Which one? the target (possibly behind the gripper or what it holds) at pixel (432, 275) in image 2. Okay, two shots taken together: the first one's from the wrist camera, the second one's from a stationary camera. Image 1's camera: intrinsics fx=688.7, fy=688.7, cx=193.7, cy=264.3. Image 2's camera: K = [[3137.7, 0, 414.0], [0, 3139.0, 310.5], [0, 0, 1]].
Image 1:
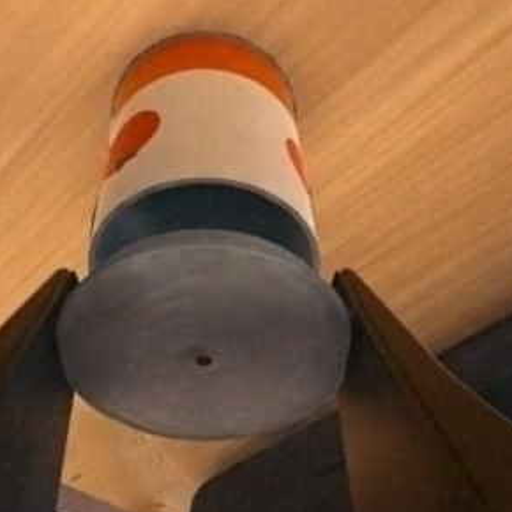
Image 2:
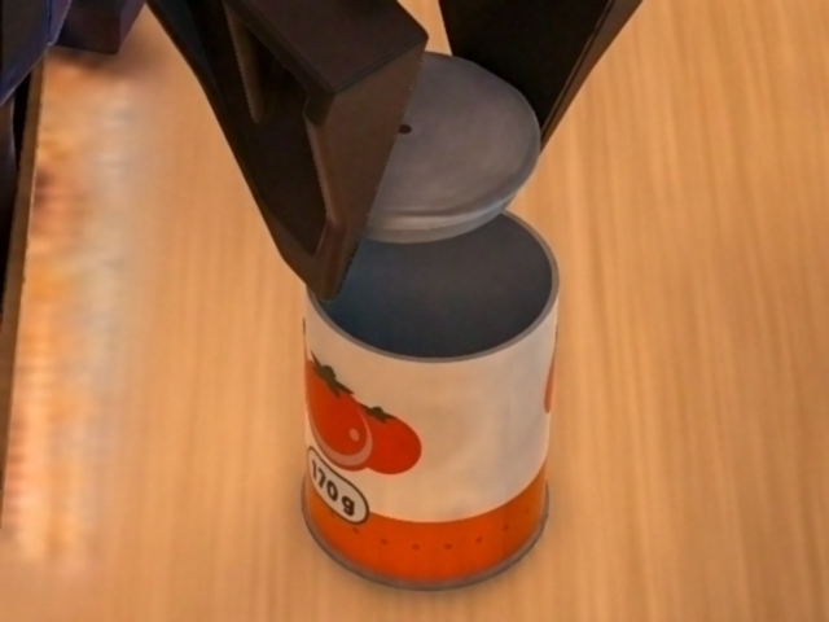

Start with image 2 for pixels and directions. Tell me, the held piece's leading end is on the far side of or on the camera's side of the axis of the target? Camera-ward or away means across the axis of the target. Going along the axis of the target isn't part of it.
Far side

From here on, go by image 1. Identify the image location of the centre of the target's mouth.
(203, 272)

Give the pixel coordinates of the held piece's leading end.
(203, 325)

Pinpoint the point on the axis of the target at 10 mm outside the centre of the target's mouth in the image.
(203, 310)

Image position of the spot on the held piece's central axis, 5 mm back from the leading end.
(203, 349)

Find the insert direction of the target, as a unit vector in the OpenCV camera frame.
[0.01, -0.68, 0.73]

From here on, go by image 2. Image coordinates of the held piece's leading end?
(404, 164)

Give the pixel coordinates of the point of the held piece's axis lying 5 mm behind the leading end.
(404, 141)

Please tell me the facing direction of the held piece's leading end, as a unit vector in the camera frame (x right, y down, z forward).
[-0.01, 0.73, 0.68]

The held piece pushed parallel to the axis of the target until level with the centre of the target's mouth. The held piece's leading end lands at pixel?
(402, 254)

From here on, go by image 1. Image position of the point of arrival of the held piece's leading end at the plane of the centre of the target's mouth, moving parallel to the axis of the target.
(203, 242)

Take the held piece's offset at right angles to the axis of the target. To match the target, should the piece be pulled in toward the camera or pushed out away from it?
Pushed out
